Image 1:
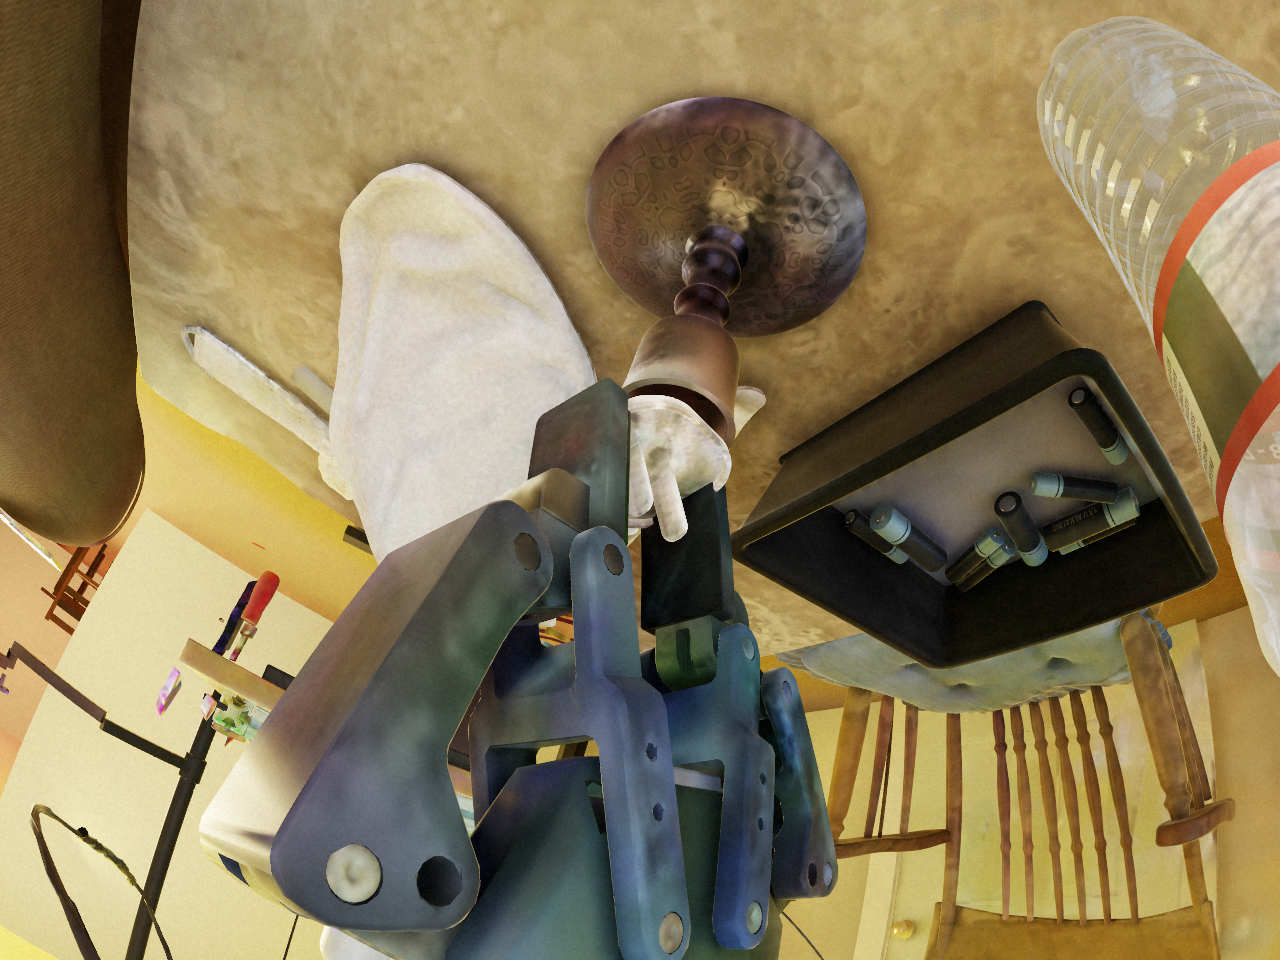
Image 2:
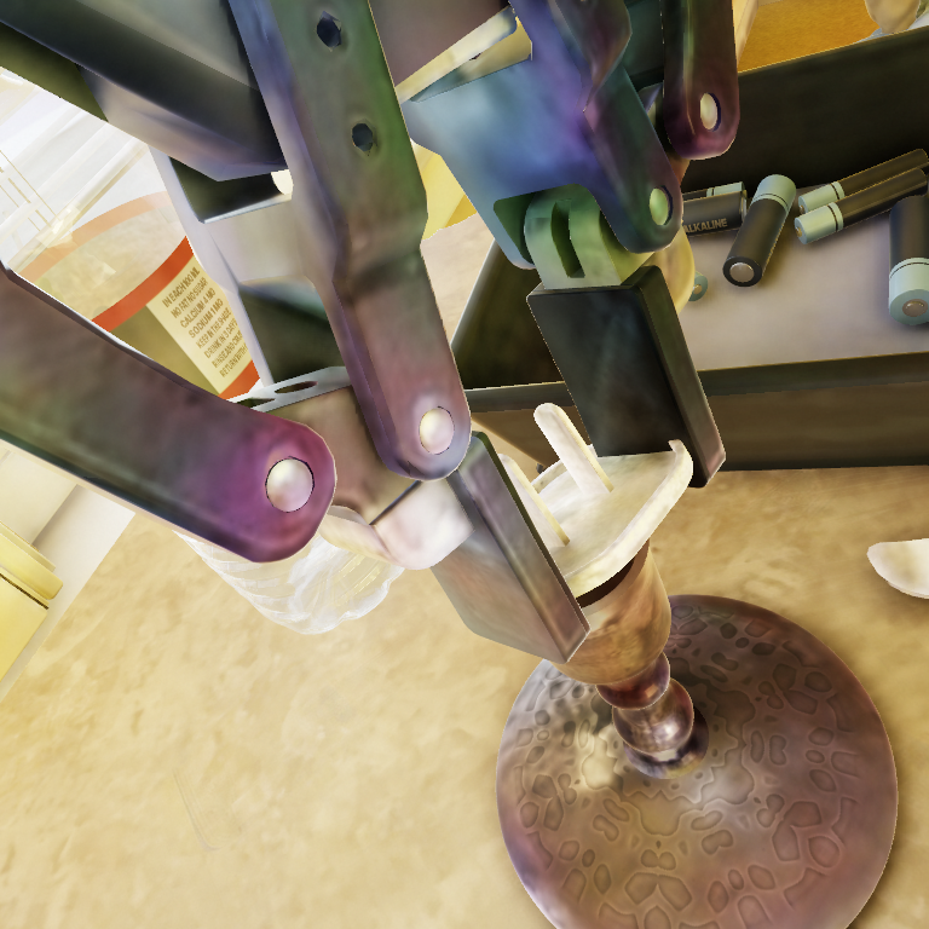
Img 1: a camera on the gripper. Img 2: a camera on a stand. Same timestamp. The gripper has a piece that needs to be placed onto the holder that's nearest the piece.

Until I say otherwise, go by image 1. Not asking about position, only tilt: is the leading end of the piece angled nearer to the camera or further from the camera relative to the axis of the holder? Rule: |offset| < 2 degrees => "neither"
further
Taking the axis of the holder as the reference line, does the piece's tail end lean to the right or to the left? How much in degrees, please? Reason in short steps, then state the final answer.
Leading end at [644, 462]
10 mm back along its center line: [652, 494]
If it were straight, that would be at [634, 497]
The difference has a component of 16.4 px to the right
At about 4.58 px/mm, that's 16.4 / 4.58 = 3.6 mm
Its tail end leans asin(3.6 / 10) = 21° that way, so its leading end points to the left
=> right, 21 degrees
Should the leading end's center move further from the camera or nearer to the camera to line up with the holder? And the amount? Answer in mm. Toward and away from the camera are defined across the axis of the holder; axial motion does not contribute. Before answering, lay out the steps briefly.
Image 1: leading end at [644, 462], holder at [671, 424]
Image 2: leading end at [581, 523], holder at [564, 547]
Let g be the gap along the axis, d the offset away from image 1's camera, and s the offset to the right in image 1
s ≈ -3.6 mm
In image 1 it looks 9.9 mm out along the axis: 0.76 g + 0.65 d + 0.01 s = 9.9
In image 2 it looks 4.4 mm across the axis (right is positive): 0.98 d + 0.18 s = 4.4
Solving: g = 8.7 mm, d = 5.2 mm
=> nearer, 5.2 mm
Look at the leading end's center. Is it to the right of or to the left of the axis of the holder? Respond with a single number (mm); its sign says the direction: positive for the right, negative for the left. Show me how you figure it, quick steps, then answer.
Leading end at [644, 462], holder at [671, 424]
Gap along the axis ≈ 8.7 mm
Pushed straight on, it lands at [653, 433]
Its miss has a component of 15.6 px to the left
Scale that way ≈ 4.28 px/mm
Offset = 15.6 / 4.28 = 3.6 mm
=> -3.6
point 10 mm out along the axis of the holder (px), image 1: [662, 457]
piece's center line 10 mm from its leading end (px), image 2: [549, 475]
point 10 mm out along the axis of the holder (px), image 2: [545, 512]
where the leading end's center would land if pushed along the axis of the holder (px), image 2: [596, 554]
